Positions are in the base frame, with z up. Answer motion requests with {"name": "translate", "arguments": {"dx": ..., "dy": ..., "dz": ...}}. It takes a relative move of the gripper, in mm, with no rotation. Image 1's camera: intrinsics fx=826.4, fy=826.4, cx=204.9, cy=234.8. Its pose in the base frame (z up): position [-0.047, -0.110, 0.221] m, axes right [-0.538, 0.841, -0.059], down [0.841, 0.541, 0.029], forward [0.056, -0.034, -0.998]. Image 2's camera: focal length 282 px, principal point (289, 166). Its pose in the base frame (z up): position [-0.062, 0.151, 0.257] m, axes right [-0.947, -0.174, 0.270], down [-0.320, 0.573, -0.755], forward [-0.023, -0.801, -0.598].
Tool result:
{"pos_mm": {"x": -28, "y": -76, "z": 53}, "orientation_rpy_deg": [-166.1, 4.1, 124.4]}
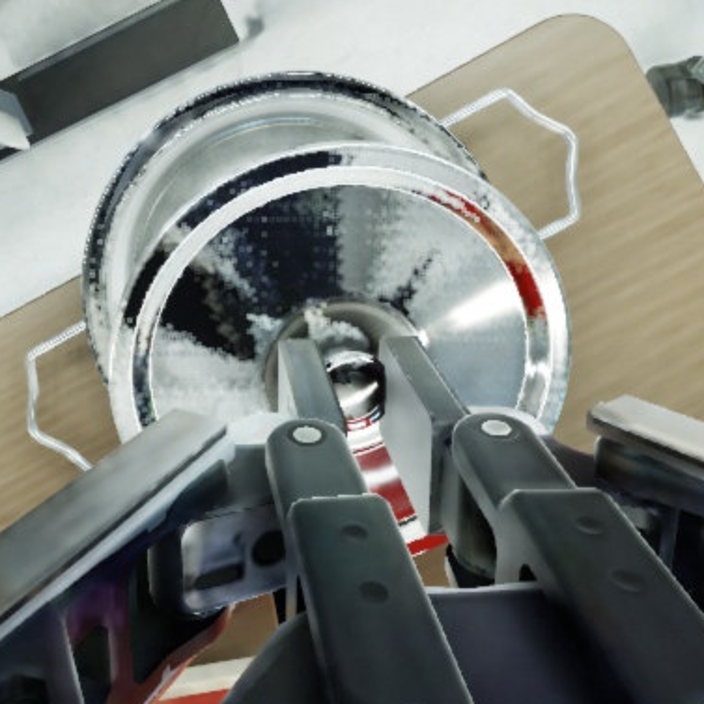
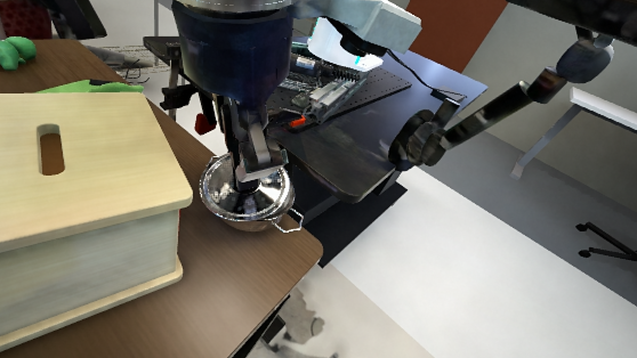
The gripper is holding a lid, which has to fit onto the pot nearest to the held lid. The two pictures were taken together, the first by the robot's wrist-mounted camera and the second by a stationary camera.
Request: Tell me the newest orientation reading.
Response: [-166.1, 4.1, 124.4]

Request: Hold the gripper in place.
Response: {"name": "translate", "arguments": {"dx": 0, "dy": 0, "dz": 0}}
